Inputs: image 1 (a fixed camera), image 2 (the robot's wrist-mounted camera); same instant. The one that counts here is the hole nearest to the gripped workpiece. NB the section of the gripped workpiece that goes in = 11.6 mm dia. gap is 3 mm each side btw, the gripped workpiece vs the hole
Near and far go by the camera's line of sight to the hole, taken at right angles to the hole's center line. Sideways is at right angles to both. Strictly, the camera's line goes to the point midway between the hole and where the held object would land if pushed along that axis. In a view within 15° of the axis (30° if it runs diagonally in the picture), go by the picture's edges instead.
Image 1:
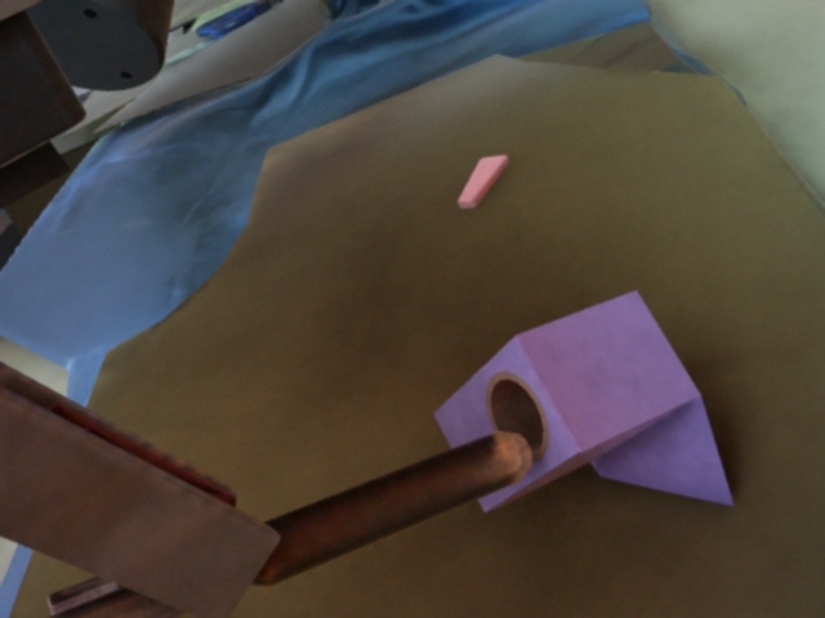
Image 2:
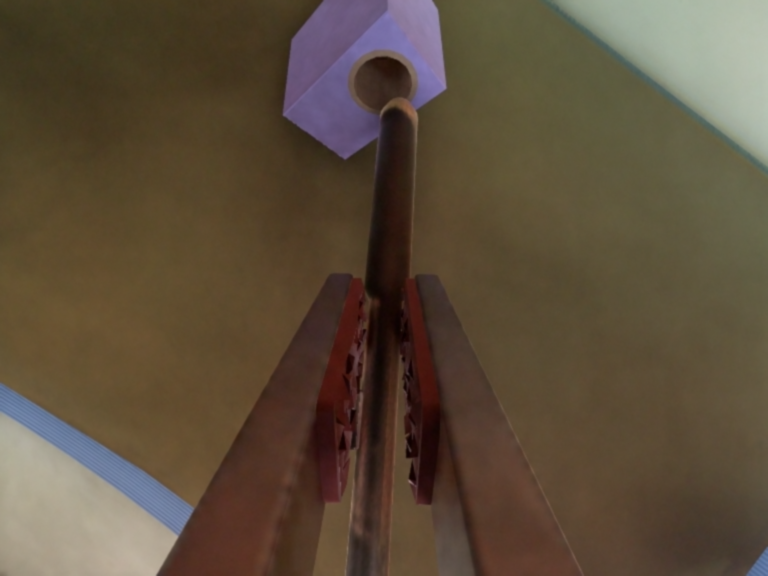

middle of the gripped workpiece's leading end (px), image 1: (521, 450)
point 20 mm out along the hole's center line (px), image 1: (442, 449)
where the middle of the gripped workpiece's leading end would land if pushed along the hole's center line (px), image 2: (399, 100)
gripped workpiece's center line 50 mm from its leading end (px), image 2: (389, 254)
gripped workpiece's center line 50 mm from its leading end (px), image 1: (309, 537)
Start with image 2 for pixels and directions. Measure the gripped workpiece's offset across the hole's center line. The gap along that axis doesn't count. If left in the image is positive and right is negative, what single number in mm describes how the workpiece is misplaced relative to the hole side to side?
-4.8 mm
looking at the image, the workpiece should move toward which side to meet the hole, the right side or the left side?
the left side
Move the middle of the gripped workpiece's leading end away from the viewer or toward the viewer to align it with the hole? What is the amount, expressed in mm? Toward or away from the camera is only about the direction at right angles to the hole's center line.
toward, 5.3 mm
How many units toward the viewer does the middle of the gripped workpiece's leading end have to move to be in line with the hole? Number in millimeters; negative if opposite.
5.3
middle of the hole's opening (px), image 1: (516, 417)
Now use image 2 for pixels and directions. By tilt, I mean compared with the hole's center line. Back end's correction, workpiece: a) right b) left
a
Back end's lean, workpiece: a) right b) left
b
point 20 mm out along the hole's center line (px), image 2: (384, 138)
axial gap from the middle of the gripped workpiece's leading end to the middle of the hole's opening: 3.3 mm
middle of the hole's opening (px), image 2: (383, 85)
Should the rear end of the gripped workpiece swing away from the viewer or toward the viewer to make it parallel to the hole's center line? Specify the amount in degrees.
0°
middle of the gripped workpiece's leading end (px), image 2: (399, 108)
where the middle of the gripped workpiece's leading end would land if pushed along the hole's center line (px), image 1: (533, 445)
